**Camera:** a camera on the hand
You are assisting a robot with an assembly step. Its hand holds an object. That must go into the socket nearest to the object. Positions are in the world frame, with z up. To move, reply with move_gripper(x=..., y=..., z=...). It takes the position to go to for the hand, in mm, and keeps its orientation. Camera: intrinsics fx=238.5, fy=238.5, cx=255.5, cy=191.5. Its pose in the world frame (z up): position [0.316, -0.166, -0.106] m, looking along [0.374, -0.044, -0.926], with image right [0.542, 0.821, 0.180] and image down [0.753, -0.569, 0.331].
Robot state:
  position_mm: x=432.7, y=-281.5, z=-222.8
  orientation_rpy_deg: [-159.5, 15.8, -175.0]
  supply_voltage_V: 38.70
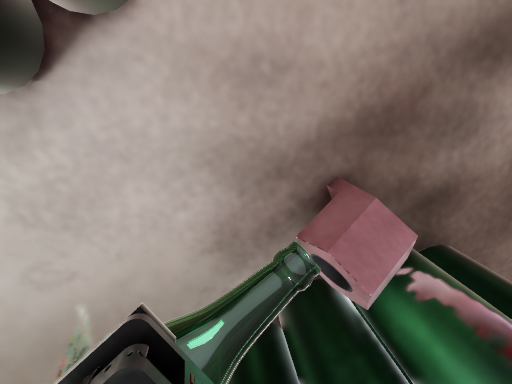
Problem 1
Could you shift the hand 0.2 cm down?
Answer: move_gripper(x=432.7, y=-281.5, z=-224.8)
